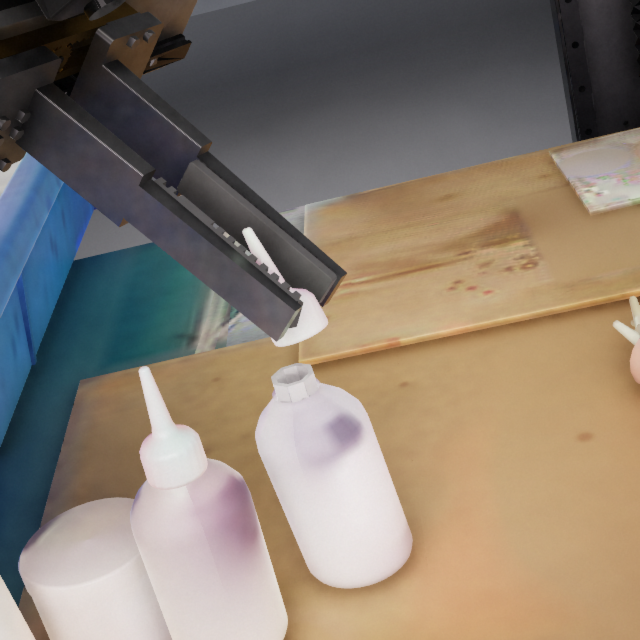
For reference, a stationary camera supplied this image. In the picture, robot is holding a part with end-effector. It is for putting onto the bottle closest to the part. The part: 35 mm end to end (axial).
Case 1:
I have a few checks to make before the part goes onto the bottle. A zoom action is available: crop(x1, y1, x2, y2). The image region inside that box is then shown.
crop(210, 220, 450, 460)
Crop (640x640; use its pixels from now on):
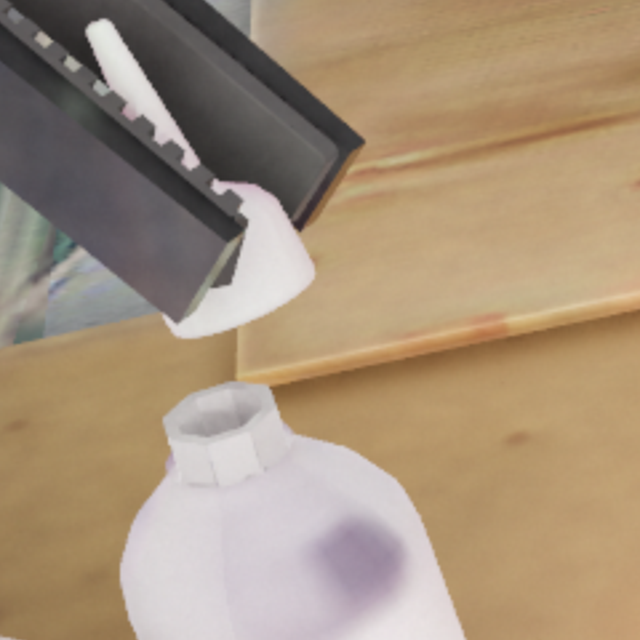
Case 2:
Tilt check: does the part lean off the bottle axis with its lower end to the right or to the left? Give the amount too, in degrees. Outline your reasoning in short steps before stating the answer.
Lower end at [247, 306]
30 mm back along its center line: [120, 62]
If it were straight, that would be at [176, 53]
The difference has a component of 56.4 px to the left
At about 9.71 px/mm, that's 56.4 / 9.71 = 5.8 mm
Its upper end leans asin(5.8 / 30) = 11° that way, so its lower end points to the right
So: 11° right
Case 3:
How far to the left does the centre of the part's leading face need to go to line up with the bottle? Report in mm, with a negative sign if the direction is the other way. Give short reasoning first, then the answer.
Lower end at [247, 306], bottle at [219, 411]
Gap along the axis ≈ 8.7 mm
Pushed straight on, it lands at [267, 376]
Its miss has a component of 55.7 px to the right
Scale that way ≈ 9.38 px/mm
Offset = 55.7 / 9.38 = 5.9 mm
So: +5.9
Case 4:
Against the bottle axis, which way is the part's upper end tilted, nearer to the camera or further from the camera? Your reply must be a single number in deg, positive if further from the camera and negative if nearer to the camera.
+8
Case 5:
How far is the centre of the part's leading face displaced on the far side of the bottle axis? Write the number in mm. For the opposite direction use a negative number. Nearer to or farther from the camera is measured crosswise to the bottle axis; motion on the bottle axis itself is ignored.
+4.8
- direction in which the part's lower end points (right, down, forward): [0.43, 0.85, 0.31]
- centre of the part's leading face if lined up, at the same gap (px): [198, 341]
